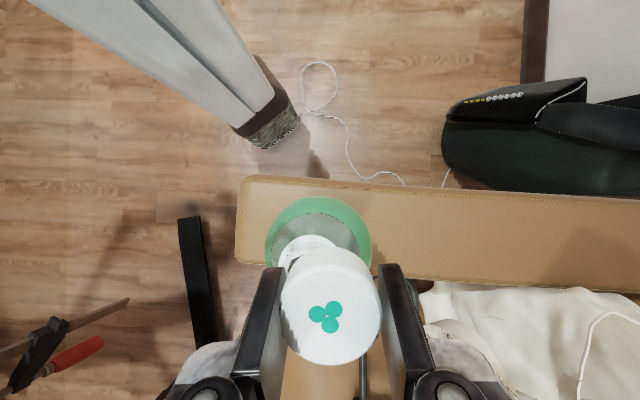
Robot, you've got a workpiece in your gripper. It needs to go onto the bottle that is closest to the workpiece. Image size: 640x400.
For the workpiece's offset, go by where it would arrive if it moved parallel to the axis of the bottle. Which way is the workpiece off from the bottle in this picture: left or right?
right

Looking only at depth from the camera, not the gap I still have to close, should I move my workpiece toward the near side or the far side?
Toward the far side.

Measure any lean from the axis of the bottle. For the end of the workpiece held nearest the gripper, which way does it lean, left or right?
right

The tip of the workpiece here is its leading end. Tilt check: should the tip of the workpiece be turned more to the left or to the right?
right

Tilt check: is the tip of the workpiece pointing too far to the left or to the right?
left

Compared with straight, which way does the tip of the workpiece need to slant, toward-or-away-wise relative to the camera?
Away from the camera
